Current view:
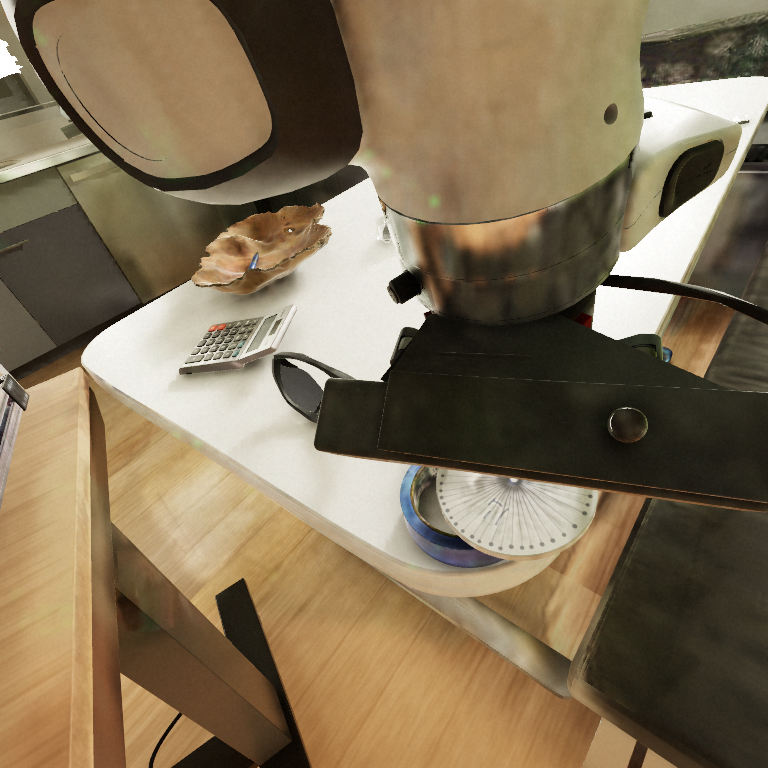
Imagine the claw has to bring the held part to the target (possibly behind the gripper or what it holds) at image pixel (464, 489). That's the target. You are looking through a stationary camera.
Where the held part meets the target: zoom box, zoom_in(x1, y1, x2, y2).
zoom_in(300, 340, 690, 730)
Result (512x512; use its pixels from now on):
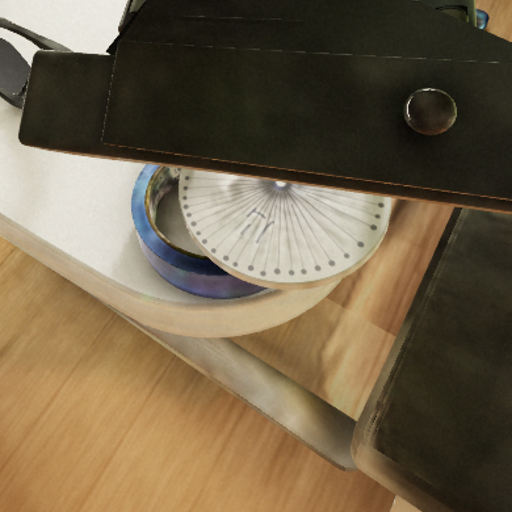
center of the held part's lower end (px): (279, 192)
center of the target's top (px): (215, 195)
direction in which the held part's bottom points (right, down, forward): [0.24, 0.70, 0.68]
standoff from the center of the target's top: 13.3 mm
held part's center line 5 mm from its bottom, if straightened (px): (279, 186)
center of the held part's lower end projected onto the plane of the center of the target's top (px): (280, 207)
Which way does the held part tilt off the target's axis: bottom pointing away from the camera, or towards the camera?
away
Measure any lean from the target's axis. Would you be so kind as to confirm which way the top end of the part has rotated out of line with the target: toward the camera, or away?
Toward
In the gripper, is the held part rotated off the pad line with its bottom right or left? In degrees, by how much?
0°
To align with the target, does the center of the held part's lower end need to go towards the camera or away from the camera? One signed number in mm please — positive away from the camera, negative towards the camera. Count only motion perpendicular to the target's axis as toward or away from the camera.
+8.6
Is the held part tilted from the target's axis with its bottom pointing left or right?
right
